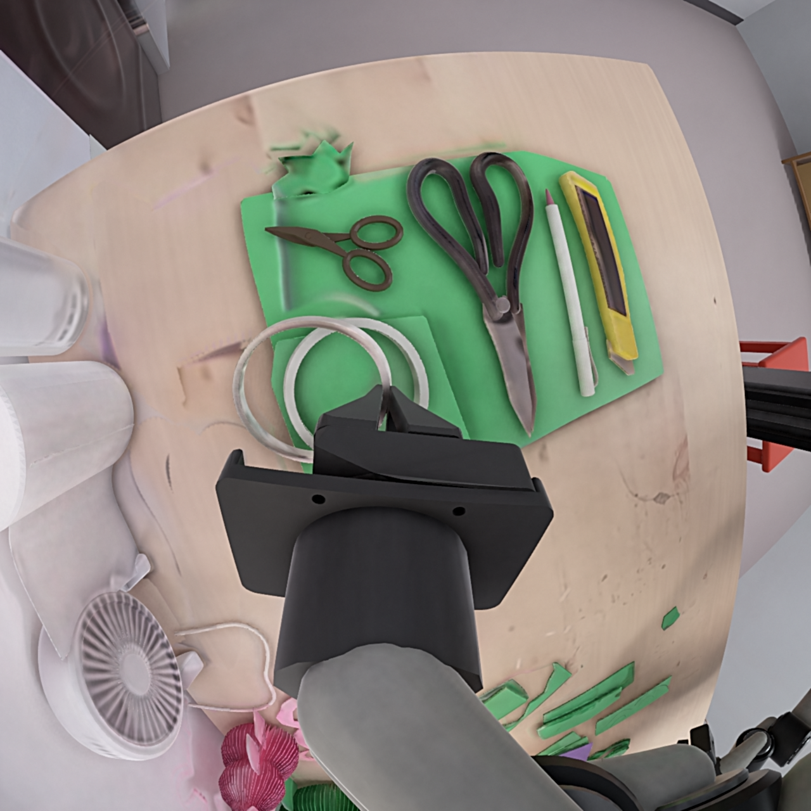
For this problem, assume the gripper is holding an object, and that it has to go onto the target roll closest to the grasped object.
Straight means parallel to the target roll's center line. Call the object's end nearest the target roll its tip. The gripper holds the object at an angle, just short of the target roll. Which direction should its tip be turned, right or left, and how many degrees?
Left, 10 degrees

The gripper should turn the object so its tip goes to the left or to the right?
So the tip goes to the left.

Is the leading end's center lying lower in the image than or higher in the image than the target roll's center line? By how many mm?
Higher, 4.2 mm

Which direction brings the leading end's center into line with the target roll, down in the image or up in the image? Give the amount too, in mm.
Down, 4.2 mm

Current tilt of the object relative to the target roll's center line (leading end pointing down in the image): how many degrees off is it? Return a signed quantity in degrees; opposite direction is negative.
-18

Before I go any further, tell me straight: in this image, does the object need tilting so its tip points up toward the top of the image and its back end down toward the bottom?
No

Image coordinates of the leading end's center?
(311, 388)

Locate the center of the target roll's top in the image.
(358, 392)

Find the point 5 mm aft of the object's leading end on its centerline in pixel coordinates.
(309, 392)

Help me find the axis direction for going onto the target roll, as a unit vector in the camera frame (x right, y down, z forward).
[-0.19, -0.12, 0.97]

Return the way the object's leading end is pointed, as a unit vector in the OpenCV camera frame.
[-0.02, -0.42, 0.91]

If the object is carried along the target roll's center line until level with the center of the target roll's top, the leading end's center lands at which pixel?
(312, 386)
